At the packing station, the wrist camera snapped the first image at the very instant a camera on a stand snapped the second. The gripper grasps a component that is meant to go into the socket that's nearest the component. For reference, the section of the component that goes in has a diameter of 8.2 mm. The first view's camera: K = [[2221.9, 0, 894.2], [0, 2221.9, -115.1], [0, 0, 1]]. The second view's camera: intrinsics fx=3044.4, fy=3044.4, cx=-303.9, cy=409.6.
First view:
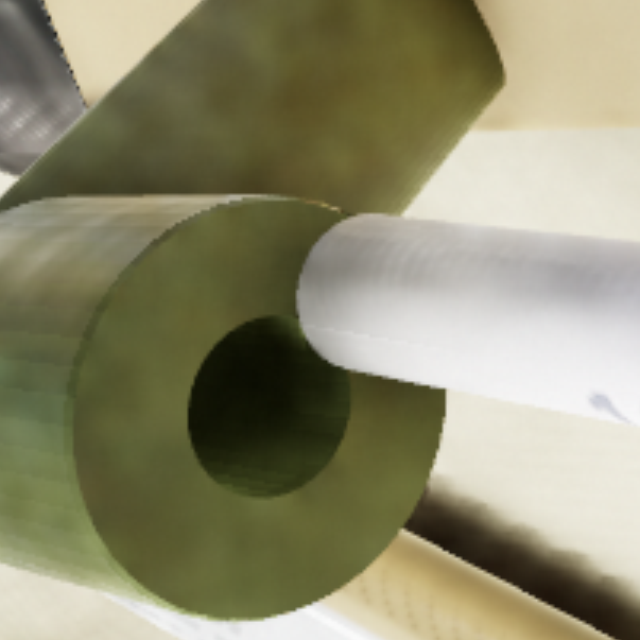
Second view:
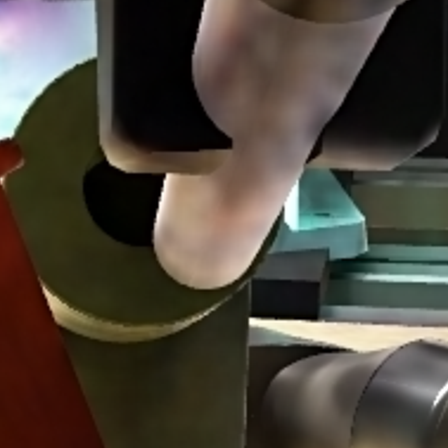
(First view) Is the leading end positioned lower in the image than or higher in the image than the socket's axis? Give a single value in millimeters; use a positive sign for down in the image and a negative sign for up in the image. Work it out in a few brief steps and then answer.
Leading end at (361,290), socket at (271,406)
Gap along the axis ≈ 7.6 mm
Pushed straight in, it lands at (289,286)
Its miss has a component of 120.8 px up in the image
Scale that way ≈ 18.55 px/mm
Offset = 120.8 / 18.55 = 6.5 mm
=> -6.5
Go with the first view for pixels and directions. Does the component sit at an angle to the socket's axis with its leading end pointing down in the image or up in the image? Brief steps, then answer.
Leading end at (361,290)
10 mm back along its center line: (467,306)
If it were straight, that would be at (466,296)
The difference has a component of 10.0 px down in the image
At about 20.37 px/mm, that's 10.0 / 20.37 = 0.5 mm
Its back end leans asin(0.5 / 10) = 3° that way, so its leading end points up in the image
=> Up
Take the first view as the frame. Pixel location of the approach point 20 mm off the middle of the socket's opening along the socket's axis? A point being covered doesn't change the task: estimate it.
(475,433)
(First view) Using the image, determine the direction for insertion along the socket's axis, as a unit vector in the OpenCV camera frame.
[-0.70, 0.10, 0.71]
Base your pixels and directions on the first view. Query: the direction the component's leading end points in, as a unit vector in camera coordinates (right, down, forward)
[-0.70, 0.05, 0.71]
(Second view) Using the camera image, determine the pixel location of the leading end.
(205,238)
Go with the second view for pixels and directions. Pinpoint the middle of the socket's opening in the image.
(143,186)
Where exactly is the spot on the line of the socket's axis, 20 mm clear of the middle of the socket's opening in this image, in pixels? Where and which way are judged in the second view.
(161,160)
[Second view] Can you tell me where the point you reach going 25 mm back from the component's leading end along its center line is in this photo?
(219,200)
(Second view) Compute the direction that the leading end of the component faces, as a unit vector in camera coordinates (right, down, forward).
[0.12, 0.05, 0.99]
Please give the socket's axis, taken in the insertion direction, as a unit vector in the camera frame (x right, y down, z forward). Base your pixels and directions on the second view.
[0.08, 0.03, 1.00]
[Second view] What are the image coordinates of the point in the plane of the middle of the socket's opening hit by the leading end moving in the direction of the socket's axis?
(197,245)
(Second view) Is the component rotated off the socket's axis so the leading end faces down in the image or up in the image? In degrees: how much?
Down, 2°
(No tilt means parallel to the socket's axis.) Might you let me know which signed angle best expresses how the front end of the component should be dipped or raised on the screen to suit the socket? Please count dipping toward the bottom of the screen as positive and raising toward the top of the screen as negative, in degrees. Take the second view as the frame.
-2°
